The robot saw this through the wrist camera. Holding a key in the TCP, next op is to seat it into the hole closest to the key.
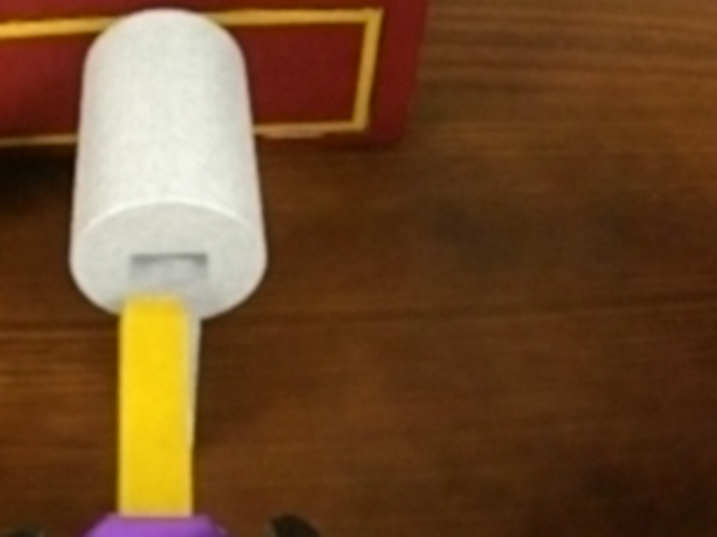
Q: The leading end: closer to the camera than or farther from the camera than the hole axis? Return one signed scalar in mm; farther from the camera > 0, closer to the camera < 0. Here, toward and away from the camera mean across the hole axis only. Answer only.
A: 0.0
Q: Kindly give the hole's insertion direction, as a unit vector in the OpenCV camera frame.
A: [-0.01, -0.75, 0.66]
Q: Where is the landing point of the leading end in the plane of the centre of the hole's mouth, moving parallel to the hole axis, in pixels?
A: x=153, y=267
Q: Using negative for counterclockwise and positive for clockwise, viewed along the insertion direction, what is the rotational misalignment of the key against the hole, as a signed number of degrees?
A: +8°
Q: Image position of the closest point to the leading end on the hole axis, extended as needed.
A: x=168, y=298
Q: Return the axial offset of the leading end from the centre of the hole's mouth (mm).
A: 4.9 mm
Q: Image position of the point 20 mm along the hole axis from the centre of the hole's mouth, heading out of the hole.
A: x=170, y=404
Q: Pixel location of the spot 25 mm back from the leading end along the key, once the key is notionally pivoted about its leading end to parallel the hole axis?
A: x=154, y=483
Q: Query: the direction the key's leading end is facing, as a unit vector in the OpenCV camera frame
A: [-0.01, -0.88, 0.47]
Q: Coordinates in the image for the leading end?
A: x=153, y=298
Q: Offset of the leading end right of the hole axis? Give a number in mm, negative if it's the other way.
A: -1.9
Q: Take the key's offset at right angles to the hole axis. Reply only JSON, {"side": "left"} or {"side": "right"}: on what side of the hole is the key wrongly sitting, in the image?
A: {"side": "left"}
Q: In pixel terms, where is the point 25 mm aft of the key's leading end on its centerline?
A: x=154, y=499
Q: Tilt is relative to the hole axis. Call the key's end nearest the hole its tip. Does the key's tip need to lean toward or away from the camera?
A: It needs to lean away from the camera.
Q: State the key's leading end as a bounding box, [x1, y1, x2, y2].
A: [123, 293, 182, 302]
